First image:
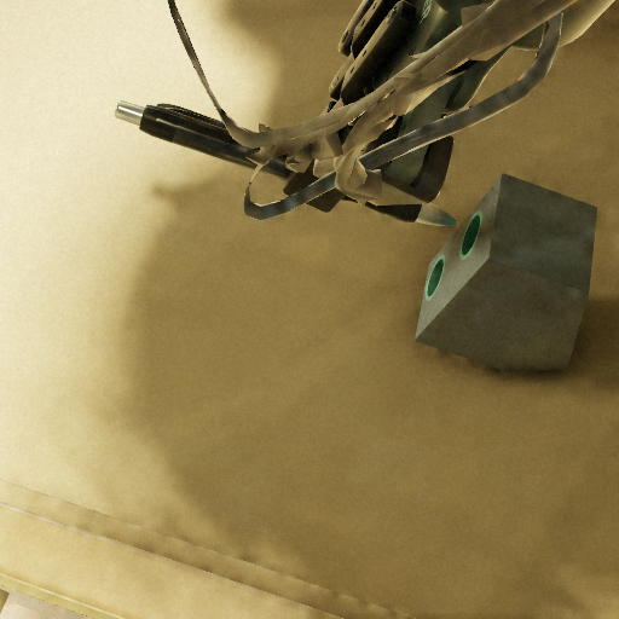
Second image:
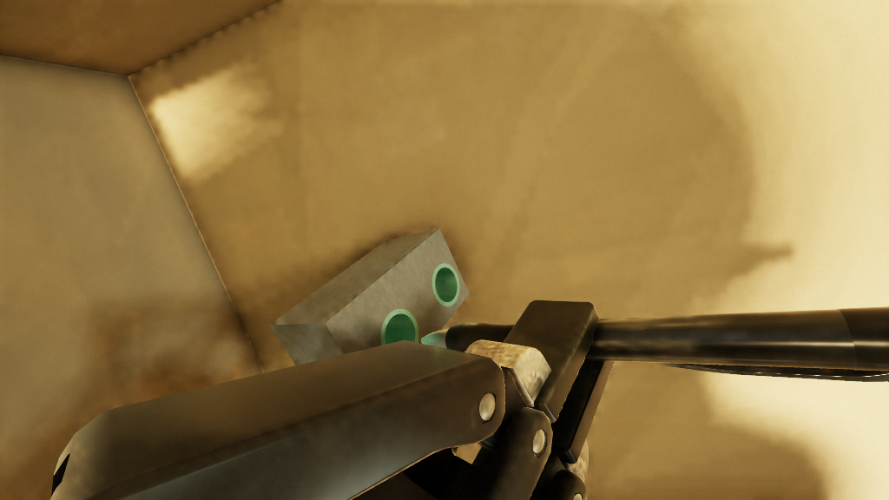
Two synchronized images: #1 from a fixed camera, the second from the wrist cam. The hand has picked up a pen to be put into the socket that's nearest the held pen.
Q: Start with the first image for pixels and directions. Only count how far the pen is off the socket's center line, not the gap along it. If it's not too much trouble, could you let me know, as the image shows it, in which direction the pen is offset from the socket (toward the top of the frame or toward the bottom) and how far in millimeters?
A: Toward the top of the frame, 2.8 mm
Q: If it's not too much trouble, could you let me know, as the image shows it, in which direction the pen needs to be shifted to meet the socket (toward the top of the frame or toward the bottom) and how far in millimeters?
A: Toward the bottom of the frame, 2.8 mm
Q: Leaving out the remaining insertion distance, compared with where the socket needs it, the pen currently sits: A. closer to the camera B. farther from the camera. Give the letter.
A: B
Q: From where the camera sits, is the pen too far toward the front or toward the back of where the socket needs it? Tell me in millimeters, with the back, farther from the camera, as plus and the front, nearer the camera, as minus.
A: +6.9 mm
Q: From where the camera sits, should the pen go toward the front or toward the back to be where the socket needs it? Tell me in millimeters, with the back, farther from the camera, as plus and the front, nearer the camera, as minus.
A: -6.9 mm
